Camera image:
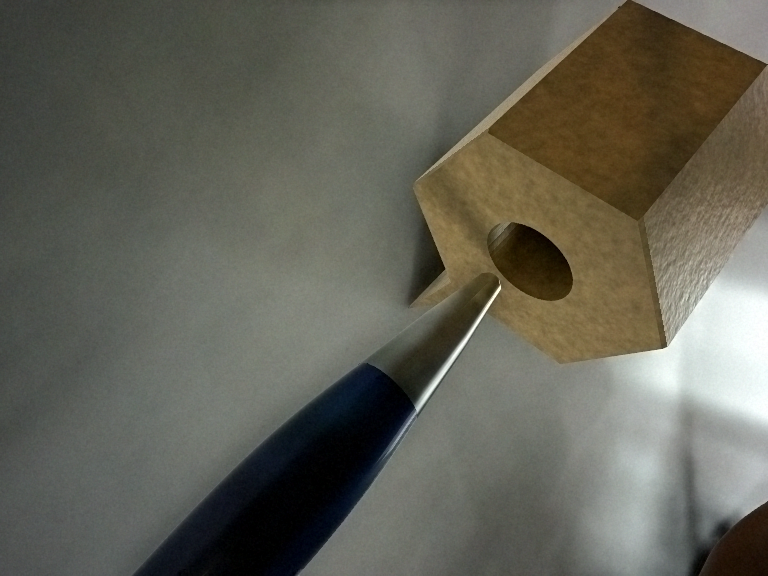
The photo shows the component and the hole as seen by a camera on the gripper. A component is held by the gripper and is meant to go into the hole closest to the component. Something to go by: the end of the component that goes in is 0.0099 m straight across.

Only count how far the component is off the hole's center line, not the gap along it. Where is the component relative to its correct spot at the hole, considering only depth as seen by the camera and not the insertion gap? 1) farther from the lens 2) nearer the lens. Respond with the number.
1
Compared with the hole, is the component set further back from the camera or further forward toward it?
Further back
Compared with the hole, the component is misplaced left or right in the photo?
Left
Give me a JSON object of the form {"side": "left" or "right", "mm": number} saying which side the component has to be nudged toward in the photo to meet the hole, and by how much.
{"side": "right", "mm": 1.6}
